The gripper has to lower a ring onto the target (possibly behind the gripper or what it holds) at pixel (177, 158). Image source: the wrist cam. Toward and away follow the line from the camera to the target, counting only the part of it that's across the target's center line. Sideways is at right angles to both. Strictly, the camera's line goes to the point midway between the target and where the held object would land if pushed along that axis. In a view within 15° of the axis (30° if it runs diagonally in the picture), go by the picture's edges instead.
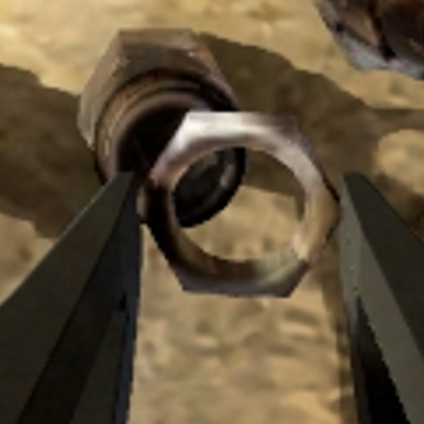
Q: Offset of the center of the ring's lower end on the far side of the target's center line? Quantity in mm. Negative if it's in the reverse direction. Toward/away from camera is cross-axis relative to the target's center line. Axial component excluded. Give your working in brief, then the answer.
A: Leading end at (239, 198), target at (177, 158)
Gap along the axis ≈ 6.3 mm
Pushed straight on, it lands at (230, 182)
Its miss has a component of 46.0 px away from the camera
Scale that way ≈ 6.63 px/mm
Offset = 46.0 / 6.63 = 6.9 mm
=> 6.9
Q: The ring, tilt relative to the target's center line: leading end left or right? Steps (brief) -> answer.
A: Leading end at (239, 198)
10 mm back along its center line: (239, 239)
If it were straight, that would be at (254, 226)
The difference has a component of 18.5 px left
At about 7.83 px/mm, that's 18.5 / 7.83 = 2.4 mm
Its back end leans asin(2.4 / 10) = 14° that way, so its leading end points right
=> right
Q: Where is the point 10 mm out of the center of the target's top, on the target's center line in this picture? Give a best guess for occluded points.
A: (185, 181)
